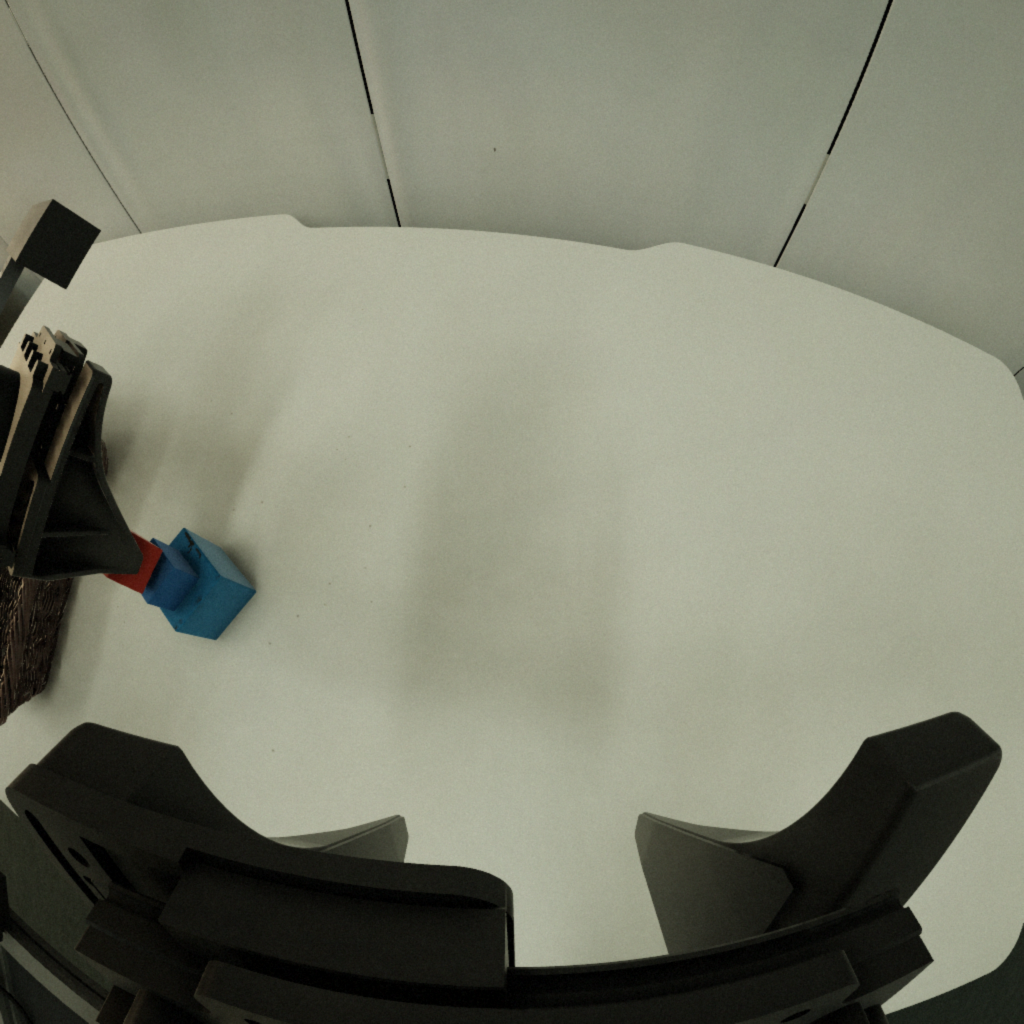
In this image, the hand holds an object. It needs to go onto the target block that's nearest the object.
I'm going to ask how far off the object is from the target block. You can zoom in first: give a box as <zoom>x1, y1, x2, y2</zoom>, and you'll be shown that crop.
<zoom>70, 490, 190, 610</zoom>
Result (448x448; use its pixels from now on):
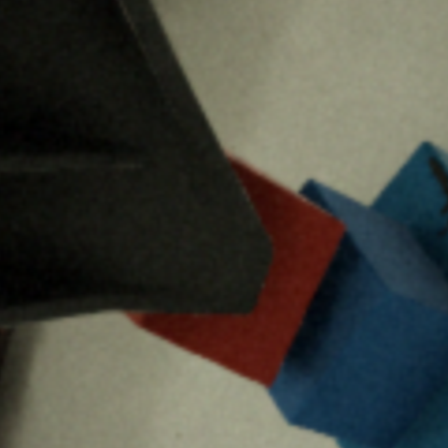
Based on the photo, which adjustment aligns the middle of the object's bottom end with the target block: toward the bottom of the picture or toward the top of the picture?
down
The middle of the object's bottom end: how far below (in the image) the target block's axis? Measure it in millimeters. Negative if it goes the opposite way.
-1.3
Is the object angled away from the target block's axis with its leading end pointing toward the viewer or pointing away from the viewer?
toward
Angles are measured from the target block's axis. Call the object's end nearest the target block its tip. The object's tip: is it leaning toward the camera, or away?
toward
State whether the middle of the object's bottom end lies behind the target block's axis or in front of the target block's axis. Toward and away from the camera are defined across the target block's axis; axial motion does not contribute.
behind
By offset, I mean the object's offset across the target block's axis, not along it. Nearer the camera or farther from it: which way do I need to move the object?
Nearer the camera.
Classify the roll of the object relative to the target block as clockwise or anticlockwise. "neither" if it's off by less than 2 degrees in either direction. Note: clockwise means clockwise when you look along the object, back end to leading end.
anticlockwise
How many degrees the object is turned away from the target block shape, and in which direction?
18° counterclockwise
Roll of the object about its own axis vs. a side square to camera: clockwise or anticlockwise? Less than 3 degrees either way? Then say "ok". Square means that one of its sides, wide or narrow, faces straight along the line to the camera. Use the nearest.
clockwise
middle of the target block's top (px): [295, 298]
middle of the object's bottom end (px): [267, 278]
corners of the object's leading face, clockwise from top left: [266, 172], [348, 226], [271, 390], [192, 327]
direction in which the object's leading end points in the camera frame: [0.16, 0.42, 0.89]
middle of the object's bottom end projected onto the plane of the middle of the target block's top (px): [286, 285]
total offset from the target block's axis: 3.4 mm
